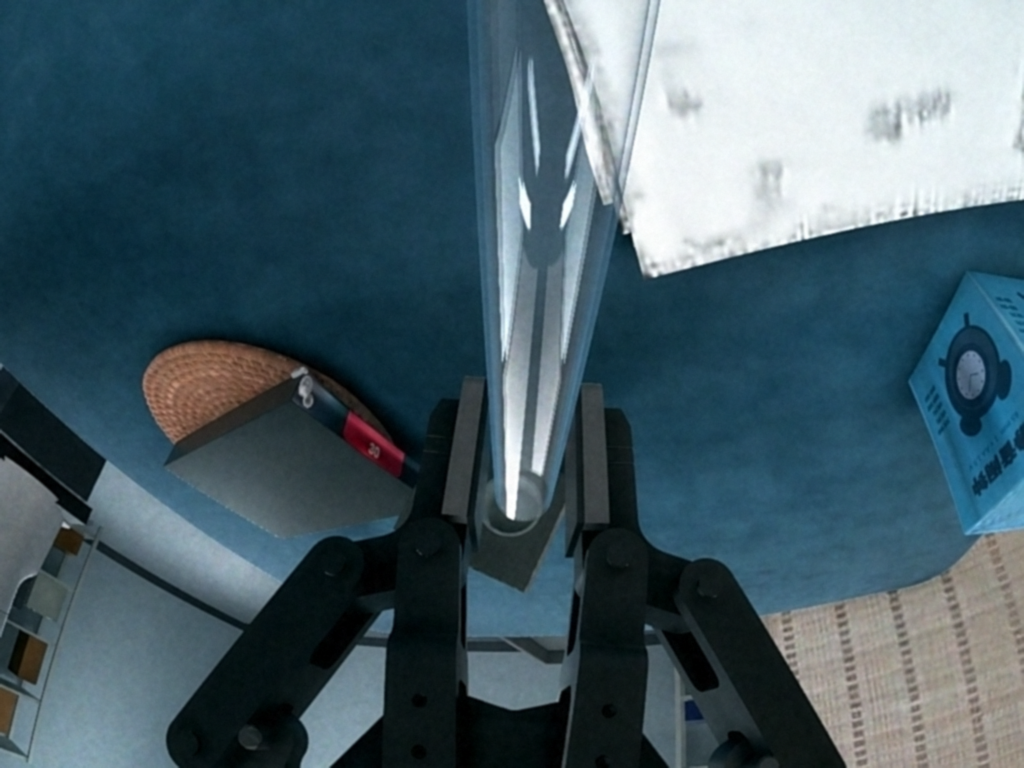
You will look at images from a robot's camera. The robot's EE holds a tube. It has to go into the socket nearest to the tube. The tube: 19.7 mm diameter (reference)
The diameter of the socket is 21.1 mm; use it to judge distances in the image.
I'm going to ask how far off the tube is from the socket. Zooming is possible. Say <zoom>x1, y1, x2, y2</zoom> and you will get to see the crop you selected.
<zoom>450, 420, 600, 570</zoom>
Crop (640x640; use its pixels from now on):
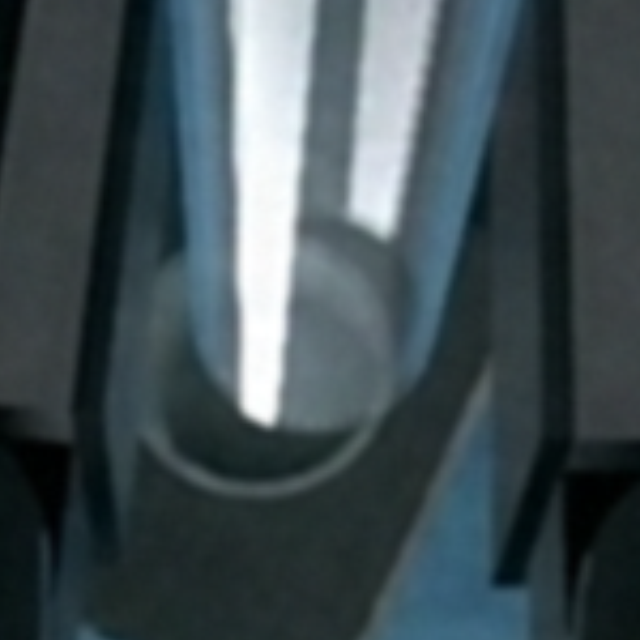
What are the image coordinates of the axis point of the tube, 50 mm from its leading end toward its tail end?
(336, 73)
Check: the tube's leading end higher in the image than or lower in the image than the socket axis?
higher
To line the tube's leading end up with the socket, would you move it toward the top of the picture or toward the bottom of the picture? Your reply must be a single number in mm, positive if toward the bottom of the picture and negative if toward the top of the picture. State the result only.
2.2
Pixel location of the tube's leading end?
(314, 318)
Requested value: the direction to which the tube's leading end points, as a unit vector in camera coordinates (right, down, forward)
[-0.01, 0.49, 0.87]
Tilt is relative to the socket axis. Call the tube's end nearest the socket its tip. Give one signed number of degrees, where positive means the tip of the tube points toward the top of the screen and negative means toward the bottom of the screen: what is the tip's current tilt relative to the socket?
-7
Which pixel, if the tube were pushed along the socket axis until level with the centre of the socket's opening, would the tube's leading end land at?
(318, 335)
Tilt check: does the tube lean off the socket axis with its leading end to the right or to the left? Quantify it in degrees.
left, 4 degrees
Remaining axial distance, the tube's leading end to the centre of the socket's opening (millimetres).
Can't tell exactly when looking along the axis: roughly 0 to 11 mm. A look from the side would help.
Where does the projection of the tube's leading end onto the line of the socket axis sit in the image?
(250, 345)
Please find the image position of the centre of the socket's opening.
(257, 361)
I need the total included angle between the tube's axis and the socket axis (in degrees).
8 degrees
